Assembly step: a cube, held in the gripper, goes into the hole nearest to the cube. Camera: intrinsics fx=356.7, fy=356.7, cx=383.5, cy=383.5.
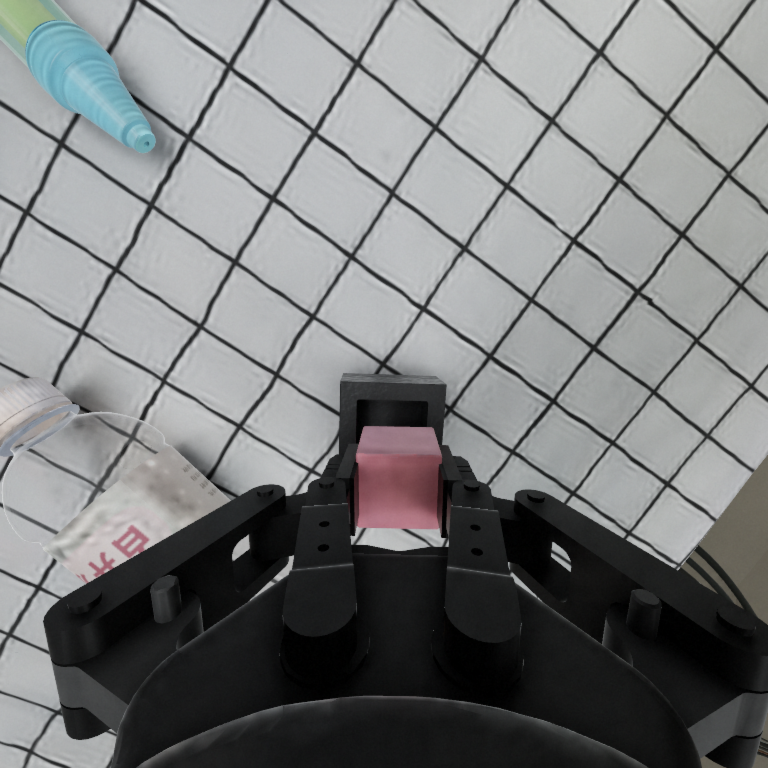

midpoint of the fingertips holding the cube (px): (398, 470)
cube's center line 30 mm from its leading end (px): (398, 489)
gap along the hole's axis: 12.3 mm
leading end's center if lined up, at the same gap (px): (393, 442)
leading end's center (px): (397, 457)
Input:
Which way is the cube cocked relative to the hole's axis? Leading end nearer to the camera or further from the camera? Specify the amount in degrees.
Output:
nearer, 1°
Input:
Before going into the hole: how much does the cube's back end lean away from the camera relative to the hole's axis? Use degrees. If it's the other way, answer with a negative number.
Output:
1
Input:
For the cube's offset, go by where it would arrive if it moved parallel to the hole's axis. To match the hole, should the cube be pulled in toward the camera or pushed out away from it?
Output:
Pulled in
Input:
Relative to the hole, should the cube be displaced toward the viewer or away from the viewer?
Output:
Toward the viewer
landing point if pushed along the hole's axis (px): (395, 448)
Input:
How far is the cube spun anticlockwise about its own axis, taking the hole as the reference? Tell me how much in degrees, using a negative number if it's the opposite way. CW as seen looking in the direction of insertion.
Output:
2
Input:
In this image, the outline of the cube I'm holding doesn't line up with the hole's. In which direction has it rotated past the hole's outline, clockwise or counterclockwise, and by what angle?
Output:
Counterclockwise, 2°.
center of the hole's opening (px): (391, 433)
